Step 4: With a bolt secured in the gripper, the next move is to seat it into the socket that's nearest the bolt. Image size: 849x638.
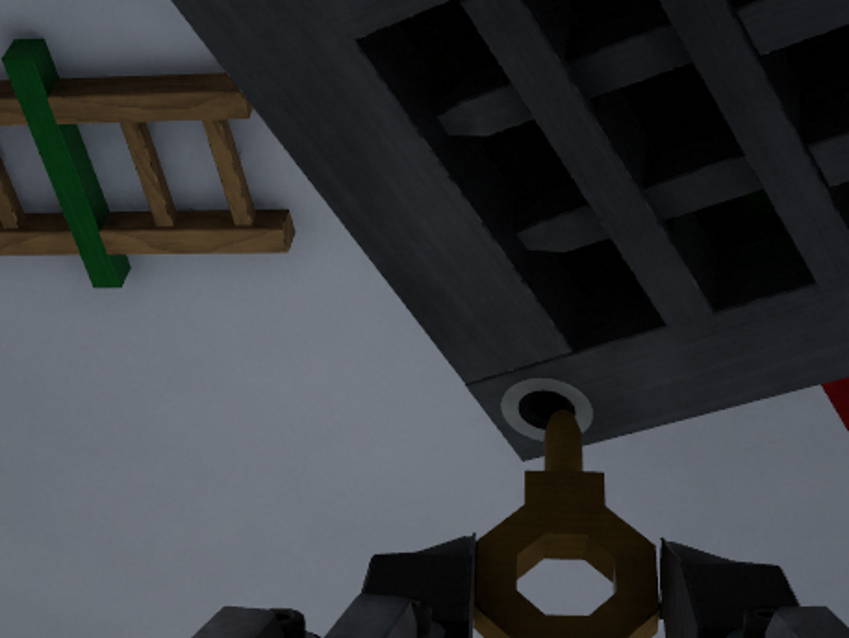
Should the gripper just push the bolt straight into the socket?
No. Swing the bolt's tail end 7° to the left, pivoting on its leading end. Shift the bolt 2.7 mm to the left and 2.9 mm away from the viewer. Then guide it straight in.

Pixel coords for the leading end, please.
(562, 416)

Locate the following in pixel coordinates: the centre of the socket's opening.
(546, 410)

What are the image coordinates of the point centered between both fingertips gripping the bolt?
(564, 549)

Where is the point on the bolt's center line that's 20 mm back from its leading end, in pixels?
(564, 516)

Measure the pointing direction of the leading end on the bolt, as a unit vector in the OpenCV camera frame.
[0.03, -0.63, 0.77]

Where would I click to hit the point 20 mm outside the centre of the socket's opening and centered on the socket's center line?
(531, 507)

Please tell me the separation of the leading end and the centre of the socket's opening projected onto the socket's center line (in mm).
3.4

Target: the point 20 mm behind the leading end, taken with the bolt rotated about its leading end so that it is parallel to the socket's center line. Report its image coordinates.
(548, 516)

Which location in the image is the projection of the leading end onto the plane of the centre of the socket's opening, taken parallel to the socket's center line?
(565, 400)

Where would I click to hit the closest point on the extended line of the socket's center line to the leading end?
(544, 426)
